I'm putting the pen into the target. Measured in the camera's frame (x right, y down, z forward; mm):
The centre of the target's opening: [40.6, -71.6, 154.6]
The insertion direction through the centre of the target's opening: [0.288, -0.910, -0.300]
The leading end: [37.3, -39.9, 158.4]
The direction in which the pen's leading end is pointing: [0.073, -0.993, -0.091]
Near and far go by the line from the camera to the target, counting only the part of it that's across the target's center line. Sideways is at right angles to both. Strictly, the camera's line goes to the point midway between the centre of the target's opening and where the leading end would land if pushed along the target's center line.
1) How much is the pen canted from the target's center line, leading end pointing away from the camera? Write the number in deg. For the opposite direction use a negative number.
10.4
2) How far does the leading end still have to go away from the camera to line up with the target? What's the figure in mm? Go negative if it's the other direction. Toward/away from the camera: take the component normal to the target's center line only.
5.0
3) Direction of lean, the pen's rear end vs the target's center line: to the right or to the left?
right
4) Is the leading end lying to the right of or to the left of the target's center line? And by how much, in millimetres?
right, 7.0 mm
